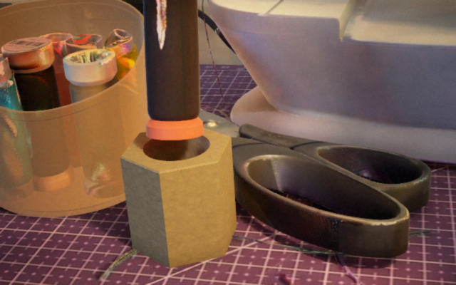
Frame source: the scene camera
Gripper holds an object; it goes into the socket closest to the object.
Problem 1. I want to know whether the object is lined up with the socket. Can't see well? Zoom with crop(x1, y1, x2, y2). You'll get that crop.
crop(50, 0, 290, 240)
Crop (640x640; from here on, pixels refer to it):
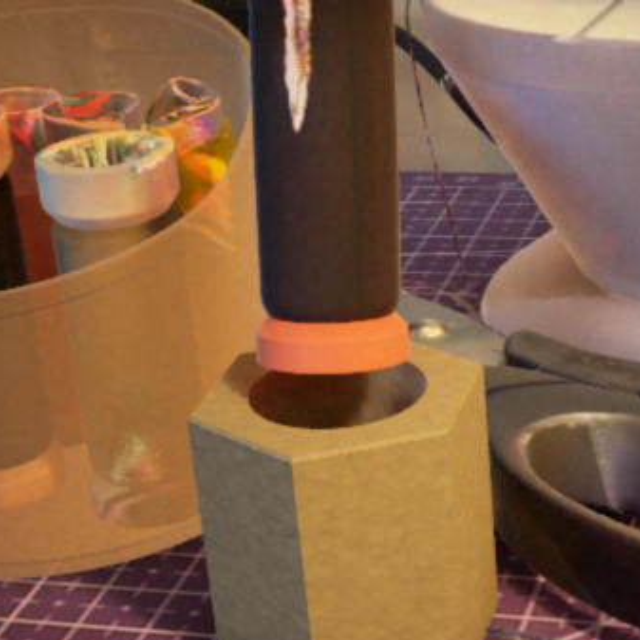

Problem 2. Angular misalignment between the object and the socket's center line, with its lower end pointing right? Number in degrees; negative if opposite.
-4

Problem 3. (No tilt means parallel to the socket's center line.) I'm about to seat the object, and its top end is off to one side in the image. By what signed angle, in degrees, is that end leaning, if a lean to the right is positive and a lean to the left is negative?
4°

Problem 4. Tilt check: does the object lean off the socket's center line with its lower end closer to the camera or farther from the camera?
closer
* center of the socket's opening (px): (337, 389)
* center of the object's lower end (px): (333, 360)
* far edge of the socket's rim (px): (333, 353)
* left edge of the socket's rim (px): (247, 398)
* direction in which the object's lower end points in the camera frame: [0.02, 0.98, 0.19]
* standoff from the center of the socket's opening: 4 mm
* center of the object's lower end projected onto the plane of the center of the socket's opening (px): (336, 388)
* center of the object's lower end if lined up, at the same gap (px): (334, 361)
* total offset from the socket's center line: 0 mm
